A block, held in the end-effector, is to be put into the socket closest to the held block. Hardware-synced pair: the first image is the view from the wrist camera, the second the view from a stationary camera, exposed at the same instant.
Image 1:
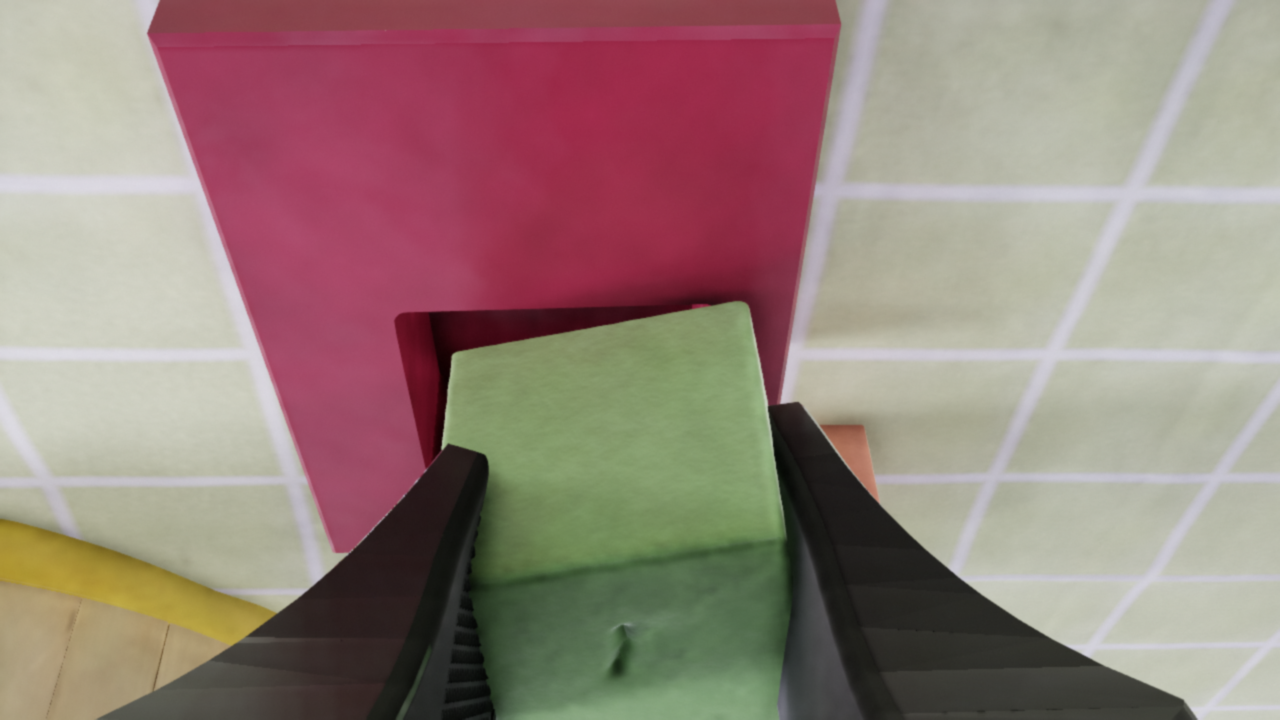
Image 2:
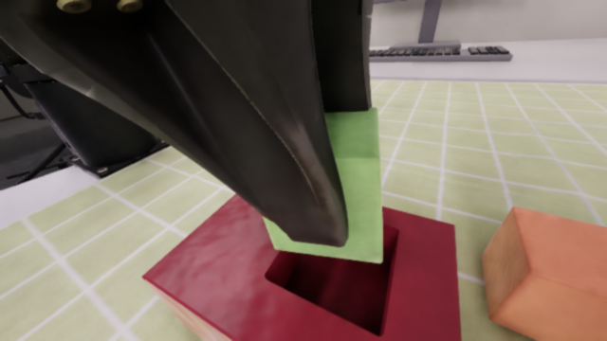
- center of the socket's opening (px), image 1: (559, 405)

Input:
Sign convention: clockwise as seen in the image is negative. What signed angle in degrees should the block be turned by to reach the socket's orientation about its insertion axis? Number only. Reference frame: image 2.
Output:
-12

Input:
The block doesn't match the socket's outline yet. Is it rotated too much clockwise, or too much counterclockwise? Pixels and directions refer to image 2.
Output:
It's rotated too much counterclockwise.

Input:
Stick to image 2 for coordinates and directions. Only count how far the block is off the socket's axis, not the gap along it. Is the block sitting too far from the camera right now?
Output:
Yes

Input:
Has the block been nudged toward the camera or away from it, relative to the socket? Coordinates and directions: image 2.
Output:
Away from it
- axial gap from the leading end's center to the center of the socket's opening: 7.5 mm
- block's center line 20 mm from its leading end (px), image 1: (630, 556)
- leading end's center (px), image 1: (627, 424)
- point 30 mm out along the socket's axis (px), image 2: (338, 183)
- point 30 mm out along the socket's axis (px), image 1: (558, 609)
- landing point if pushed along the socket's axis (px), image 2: (332, 228)

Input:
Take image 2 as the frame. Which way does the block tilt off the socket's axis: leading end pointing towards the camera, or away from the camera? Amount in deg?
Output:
towards, 1°
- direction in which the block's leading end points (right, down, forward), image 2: [0.16, 0.84, 0.52]

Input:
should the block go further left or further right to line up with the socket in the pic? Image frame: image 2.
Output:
further right
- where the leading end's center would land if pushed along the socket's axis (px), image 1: (625, 377)

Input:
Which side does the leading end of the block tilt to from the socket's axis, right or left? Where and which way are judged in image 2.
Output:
right

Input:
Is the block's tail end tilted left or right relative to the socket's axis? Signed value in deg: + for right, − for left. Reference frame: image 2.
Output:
-5
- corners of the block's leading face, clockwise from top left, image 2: (300, 185), (380, 187), (383, 264), (271, 249)
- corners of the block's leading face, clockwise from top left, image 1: (446, 349), (748, 298), (785, 489), (527, 528)
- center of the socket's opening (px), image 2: (337, 251)
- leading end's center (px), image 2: (331, 215)
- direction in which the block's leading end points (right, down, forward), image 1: [-0.02, -0.70, 0.71]
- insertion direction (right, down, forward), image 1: [-0.04, -0.76, 0.64]

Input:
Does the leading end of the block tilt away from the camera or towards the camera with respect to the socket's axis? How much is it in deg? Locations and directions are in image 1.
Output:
away, 5°

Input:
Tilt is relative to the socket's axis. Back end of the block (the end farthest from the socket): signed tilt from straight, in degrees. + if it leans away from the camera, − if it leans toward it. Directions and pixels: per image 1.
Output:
-5°

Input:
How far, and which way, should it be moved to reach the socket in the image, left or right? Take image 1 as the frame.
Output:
8.6 mm left
